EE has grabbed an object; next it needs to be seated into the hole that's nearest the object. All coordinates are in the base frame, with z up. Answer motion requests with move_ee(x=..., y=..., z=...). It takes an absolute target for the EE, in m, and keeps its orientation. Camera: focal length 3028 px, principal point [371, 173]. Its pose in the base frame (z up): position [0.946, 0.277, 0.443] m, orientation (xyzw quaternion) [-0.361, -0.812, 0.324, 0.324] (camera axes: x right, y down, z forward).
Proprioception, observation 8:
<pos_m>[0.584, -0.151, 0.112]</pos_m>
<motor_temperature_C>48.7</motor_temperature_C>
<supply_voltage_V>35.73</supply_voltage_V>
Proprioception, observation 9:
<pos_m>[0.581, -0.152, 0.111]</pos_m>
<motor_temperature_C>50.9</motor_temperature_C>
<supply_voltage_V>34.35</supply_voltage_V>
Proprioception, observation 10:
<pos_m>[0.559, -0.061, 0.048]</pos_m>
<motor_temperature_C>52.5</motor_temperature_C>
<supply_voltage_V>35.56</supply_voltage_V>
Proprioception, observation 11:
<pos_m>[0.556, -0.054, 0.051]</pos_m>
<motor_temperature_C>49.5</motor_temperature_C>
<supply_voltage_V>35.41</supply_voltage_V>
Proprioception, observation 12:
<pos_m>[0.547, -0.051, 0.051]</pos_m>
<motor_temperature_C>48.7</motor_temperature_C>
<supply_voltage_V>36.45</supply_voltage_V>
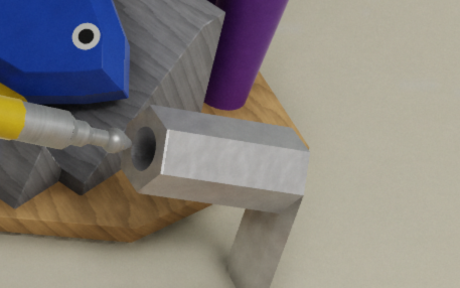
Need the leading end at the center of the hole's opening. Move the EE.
move_ee(x=0.541, y=-0.050, z=0.047)

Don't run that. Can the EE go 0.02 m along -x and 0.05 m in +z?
move_ee(x=0.527, y=-0.051, z=0.101)
